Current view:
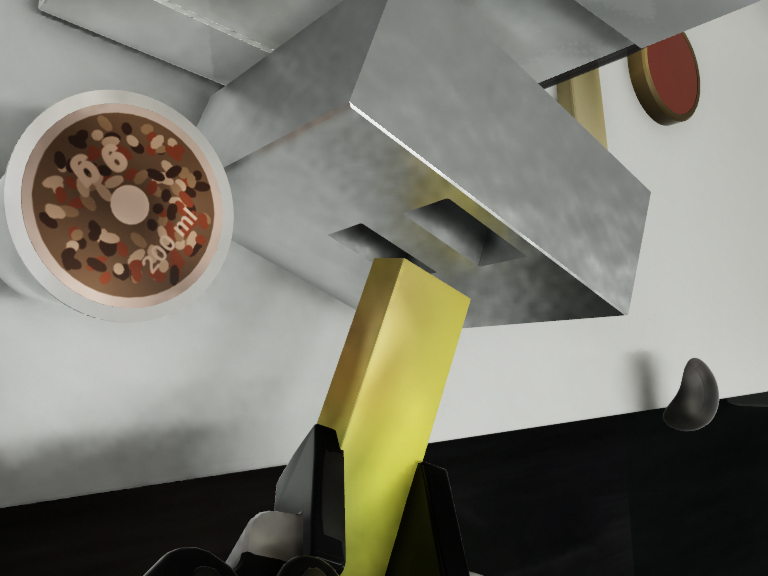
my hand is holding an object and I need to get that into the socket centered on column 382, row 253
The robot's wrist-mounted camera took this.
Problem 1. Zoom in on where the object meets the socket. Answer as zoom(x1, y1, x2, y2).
zoom(250, 186, 640, 576)
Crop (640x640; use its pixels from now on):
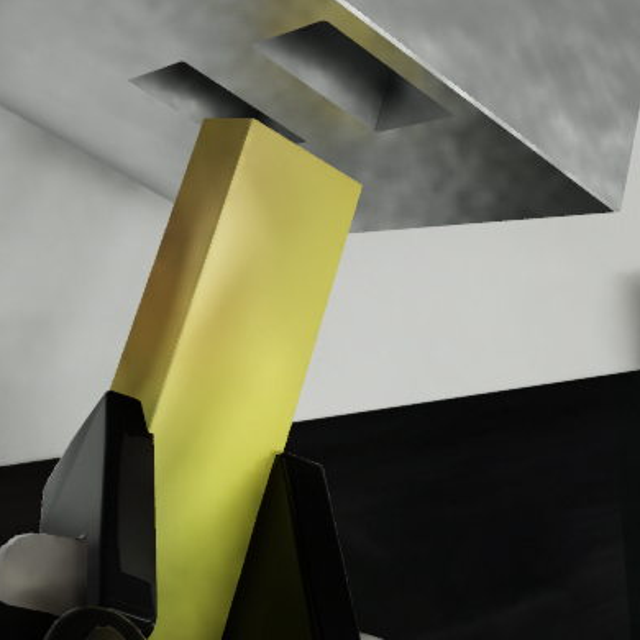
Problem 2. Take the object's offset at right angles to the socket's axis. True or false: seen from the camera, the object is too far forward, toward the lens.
True
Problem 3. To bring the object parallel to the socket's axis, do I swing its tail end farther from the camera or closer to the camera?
closer
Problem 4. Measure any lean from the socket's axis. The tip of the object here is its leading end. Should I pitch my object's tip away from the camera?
Yes.
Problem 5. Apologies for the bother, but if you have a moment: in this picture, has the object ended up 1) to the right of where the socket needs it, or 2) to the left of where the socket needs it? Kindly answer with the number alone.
1
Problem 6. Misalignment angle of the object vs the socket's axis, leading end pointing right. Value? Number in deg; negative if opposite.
1.2
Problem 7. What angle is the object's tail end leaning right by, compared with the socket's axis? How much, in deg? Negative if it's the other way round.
-1.2
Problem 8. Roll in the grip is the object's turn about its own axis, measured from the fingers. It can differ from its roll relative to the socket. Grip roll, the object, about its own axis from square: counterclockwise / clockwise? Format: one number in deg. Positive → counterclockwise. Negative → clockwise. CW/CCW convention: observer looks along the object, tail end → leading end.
-16.9
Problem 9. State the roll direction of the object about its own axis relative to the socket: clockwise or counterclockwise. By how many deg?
clockwise, 1.6°
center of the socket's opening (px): (217,111)
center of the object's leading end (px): (285,148)
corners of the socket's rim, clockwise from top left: (123,78), (183,61), (309,143), (246,154)
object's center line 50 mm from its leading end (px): (180,464)
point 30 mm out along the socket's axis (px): (160,284)
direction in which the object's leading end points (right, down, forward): [0.32, -0.91, 0.26]
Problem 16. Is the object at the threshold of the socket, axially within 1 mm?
no
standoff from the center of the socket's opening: 5 mm
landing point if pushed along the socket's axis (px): (293,122)
